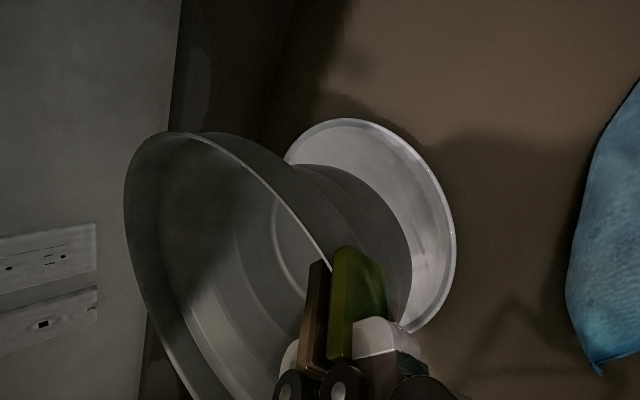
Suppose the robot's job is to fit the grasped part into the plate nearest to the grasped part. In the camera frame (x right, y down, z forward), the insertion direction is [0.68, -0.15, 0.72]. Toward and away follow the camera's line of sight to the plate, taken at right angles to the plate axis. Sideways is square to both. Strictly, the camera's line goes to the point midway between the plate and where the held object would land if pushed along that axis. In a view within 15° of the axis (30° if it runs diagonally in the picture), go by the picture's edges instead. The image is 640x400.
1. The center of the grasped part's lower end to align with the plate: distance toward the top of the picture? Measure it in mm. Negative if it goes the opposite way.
10.0

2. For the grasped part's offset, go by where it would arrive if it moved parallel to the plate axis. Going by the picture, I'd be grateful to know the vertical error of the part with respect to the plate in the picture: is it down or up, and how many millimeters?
Down, 10.0 mm

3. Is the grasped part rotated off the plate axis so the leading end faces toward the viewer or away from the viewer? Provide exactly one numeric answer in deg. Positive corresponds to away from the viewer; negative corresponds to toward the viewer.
1

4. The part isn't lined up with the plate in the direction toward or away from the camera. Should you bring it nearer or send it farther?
Farther

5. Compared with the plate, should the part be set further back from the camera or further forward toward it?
Further back

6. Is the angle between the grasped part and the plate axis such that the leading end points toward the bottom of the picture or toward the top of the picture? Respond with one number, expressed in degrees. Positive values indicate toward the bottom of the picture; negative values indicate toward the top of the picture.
-8

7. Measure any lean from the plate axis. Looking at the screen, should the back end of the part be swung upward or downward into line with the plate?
upward
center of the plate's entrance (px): (341, 232)
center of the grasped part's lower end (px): (331, 248)
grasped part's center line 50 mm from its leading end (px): (291, 275)
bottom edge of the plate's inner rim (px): (382, 336)
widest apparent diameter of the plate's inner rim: 218 px
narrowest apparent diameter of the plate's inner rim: 164 px
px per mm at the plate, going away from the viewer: 0.8
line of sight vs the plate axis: 42 deg
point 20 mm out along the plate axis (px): (327, 237)
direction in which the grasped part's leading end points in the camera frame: [0.61, -0.27, 0.74]
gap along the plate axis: 23.8 mm
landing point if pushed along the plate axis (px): (348, 241)
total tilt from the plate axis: 8 deg
